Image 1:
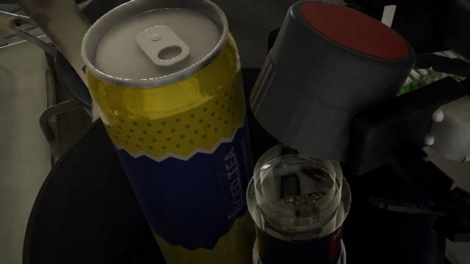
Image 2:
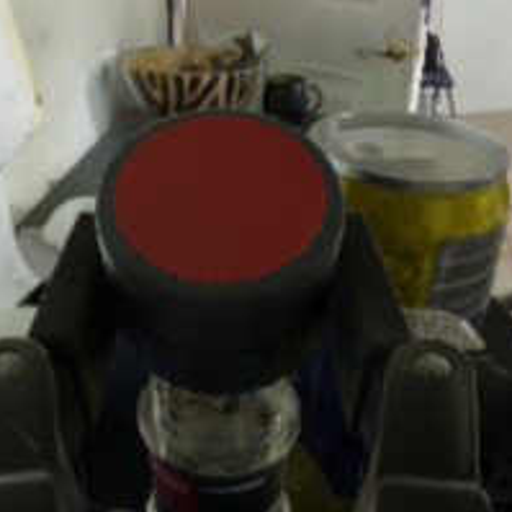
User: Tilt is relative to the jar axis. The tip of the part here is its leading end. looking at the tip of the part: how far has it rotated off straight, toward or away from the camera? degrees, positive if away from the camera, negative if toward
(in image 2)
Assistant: +25.6°
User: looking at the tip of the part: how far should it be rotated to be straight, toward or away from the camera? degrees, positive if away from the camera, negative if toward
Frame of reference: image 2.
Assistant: -25.6°
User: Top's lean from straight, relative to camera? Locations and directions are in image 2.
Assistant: 25.6° toward the camera.
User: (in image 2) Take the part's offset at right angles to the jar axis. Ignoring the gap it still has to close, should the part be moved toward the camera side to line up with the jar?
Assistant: No
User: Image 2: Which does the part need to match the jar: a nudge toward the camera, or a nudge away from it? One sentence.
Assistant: It needs a nudge away from the camera.
